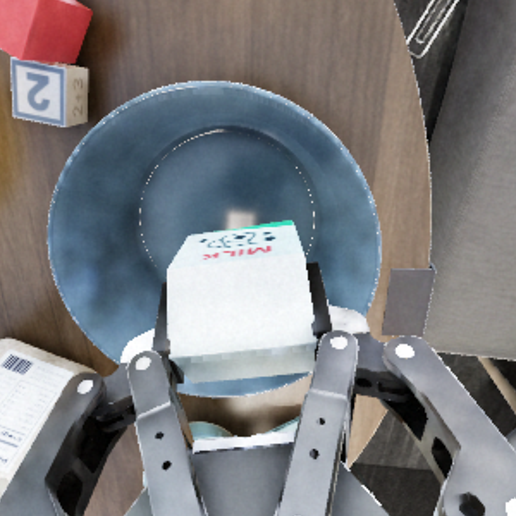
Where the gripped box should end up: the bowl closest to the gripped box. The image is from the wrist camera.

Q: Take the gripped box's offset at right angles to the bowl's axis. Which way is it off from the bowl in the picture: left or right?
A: Right
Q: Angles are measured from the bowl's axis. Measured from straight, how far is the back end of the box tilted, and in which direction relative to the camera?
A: 6°, toward the camera
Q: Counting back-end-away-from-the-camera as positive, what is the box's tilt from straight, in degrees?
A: -6 degrees
